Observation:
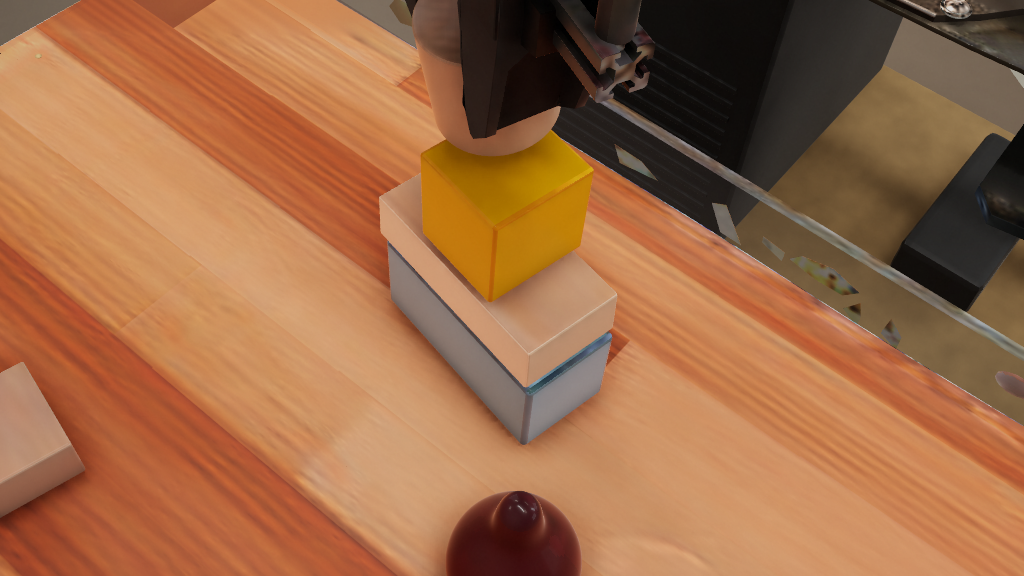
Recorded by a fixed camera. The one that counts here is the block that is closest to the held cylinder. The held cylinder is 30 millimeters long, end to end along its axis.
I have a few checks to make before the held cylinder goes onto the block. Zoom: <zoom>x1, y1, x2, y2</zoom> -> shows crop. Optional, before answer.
<zoom>350, 0, 730, 380</zoom>
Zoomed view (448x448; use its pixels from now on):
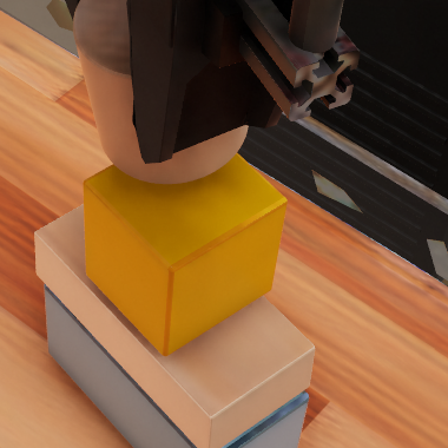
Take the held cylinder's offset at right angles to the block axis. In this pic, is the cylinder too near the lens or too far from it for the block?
Too far
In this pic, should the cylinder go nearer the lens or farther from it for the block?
Nearer
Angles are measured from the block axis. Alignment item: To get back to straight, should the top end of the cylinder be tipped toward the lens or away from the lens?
The top end should be tipped 5° away from the lens.
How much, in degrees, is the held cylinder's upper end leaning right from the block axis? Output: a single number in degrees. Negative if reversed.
-8
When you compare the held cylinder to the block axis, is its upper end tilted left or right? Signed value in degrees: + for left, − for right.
+8
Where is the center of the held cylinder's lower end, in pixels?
(174, 125)
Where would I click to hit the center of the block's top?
(185, 189)
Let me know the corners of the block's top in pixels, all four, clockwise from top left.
(79, 179), (197, 113), (291, 198), (171, 271)
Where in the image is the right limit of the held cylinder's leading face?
(249, 123)
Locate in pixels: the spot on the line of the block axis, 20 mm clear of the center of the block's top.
(190, 115)
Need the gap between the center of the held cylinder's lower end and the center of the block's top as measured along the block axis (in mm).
5.4 mm
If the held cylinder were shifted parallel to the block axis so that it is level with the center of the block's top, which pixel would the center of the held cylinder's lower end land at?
(173, 145)
